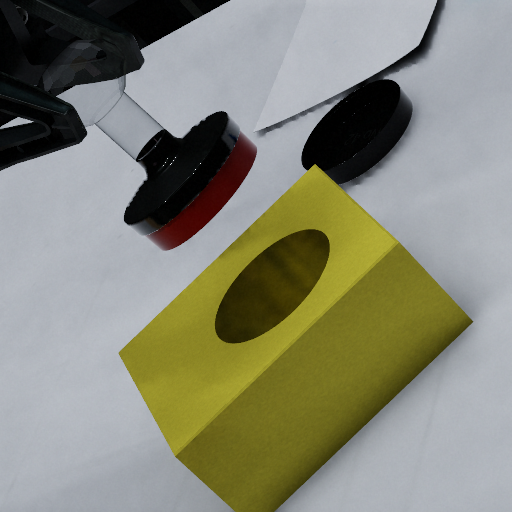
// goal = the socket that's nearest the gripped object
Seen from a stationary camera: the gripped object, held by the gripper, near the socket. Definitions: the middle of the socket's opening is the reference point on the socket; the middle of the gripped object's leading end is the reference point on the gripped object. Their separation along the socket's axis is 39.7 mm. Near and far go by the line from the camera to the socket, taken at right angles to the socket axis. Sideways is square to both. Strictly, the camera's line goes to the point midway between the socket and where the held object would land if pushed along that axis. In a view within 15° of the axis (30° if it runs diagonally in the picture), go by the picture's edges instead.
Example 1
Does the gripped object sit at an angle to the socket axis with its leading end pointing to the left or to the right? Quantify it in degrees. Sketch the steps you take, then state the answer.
Leading end at (207, 196)
50 mm back along its center line: (102, 101)
If it were straight, that would be at (111, 99)
The difference has a component of 8.2 px to the left
At about 2.95 px/mm, that's 8.2 / 2.95 = 2.8 mm
Its upper end leans asin(2.8 / 50) = 3° that way, so its leading end points to the right
Answer: 3° right
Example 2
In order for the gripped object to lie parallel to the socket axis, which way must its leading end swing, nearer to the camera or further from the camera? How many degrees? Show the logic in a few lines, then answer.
Leading end at (207, 196)
50 mm back along its center line: (102, 101)
If it were straight, that would be at (111, 99)
The difference has a component of 6.5 px further from the camera
At about 0.93 px/mm, that's 6.5 / 0.93 = 7.0 mm
Its upper end leans asin(7.0 / 50) = 8° that way, so its leading end points nearer to the camera
Answer: 8° further
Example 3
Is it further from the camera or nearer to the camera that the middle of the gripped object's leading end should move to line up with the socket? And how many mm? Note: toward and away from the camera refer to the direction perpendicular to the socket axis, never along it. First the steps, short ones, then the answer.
Leading end at (207, 196), socket at (271, 285)
Gap along the axis ≈ 39.7 mm
Pushed straight in, it lands at (279, 269)
Its miss has a component of 5.6 px further from the camera
Scale that way ≈ 1.22 px/mm
Offset = 5.6 / 1.22 = 4.6 mm
Answer: 4.6 mm nearer
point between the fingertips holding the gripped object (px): (103, 83)
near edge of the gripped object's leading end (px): (220, 210)
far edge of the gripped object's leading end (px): (195, 184)
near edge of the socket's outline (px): (295, 309)
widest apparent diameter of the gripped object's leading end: 141 px
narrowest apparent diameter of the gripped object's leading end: 36 px
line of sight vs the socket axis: 64°
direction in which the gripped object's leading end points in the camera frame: [0.71, 0.64, 0.29]
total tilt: 9°
